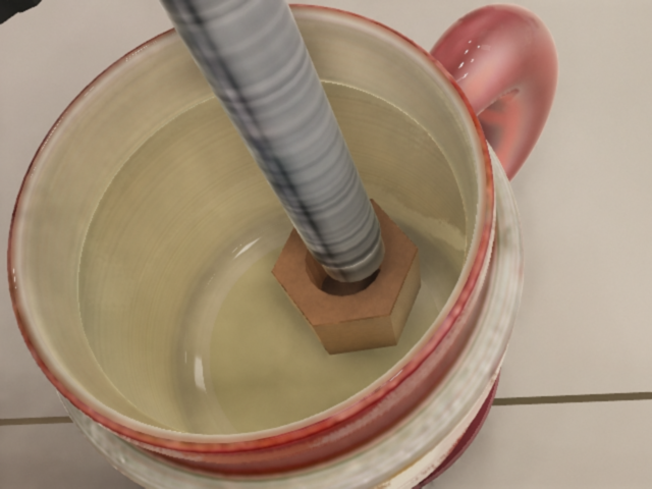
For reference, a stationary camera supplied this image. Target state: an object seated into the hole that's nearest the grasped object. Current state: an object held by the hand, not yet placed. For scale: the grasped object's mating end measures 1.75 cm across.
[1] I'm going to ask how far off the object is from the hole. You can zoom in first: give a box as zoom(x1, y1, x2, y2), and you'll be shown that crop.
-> zoom(210, 60, 490, 340)
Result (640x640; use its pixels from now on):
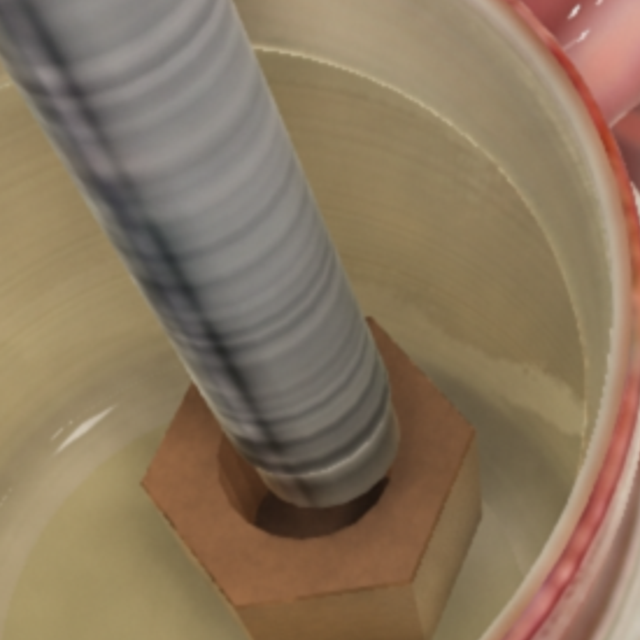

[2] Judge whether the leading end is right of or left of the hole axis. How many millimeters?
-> Right, 2.9 mm

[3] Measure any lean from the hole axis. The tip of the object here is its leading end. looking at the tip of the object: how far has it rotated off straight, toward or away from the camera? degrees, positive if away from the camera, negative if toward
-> -12°

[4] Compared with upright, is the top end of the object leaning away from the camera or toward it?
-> away

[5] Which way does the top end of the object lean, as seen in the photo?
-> Left

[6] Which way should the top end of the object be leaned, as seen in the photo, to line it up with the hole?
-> Right

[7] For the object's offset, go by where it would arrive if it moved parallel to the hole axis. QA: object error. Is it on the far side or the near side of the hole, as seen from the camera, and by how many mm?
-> Near side, 1.8 mm
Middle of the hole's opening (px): [305, 455]
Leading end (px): [332, 453]
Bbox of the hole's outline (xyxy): [216, 374, 395, 539]
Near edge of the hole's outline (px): [330, 535]
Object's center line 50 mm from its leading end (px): [161, 116]
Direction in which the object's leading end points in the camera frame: [0.31, 0.56, 0.77]
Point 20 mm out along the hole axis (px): [276, 371]
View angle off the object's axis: 37 degrees
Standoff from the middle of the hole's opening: 2.0 mm
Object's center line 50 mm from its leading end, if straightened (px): [251, 186]
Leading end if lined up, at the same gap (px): [302, 447]
